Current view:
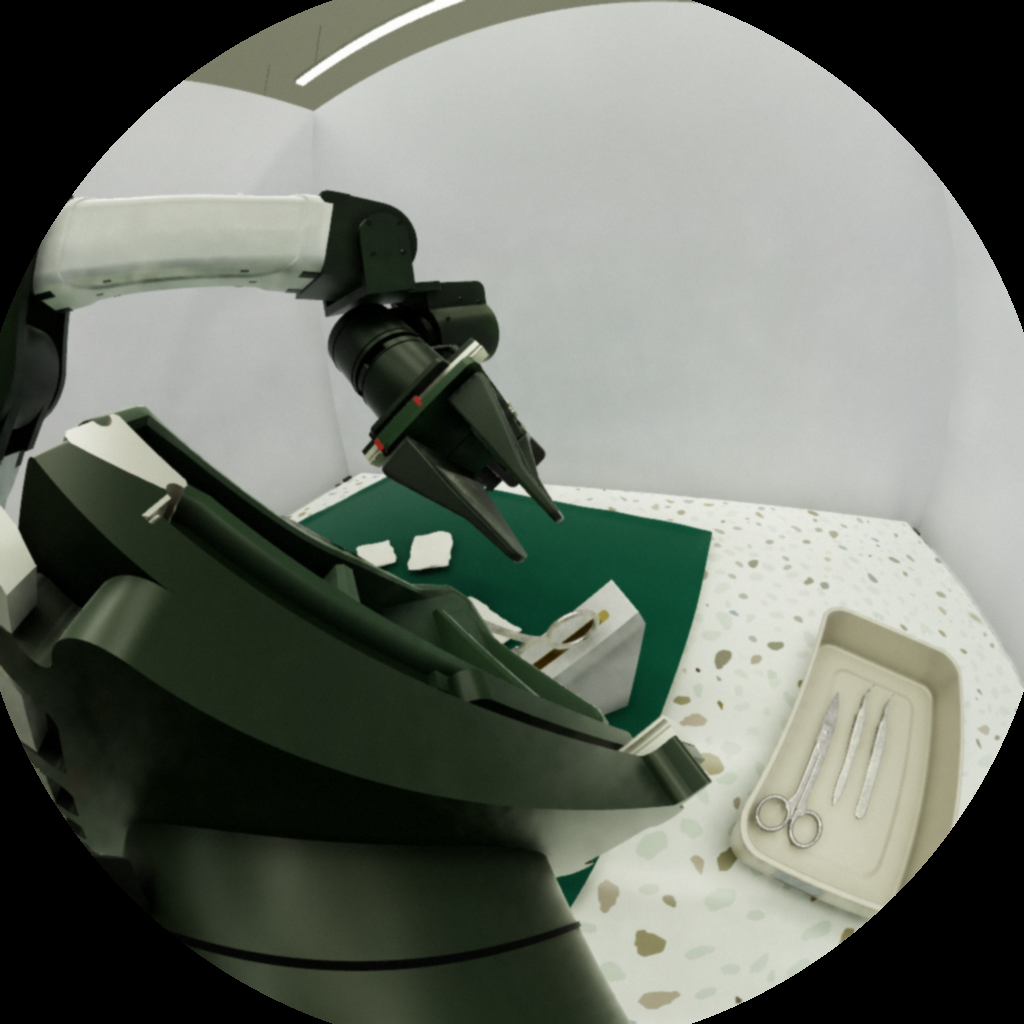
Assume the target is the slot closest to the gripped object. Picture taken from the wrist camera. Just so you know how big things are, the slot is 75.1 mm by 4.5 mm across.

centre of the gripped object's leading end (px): (549, 668)
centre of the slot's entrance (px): (540, 663)
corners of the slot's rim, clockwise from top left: (483, 699), (597, 615), (602, 622), (487, 706)
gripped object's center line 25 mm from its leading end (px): (521, 655)
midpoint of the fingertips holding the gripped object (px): (428, 599)
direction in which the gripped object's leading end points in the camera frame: [0.58, 0.53, 0.61]
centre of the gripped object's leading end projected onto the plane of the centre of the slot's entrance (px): (550, 668)

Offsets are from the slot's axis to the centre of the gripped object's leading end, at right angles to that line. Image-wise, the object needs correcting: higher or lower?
Higher

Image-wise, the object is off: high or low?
Low

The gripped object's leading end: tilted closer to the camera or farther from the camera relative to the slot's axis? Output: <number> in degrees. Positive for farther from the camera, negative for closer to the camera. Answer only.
-13.8

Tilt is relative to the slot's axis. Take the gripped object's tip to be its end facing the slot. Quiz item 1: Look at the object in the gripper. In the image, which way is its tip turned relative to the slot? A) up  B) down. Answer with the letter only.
B

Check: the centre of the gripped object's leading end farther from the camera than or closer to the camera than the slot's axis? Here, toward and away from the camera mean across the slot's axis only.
closer
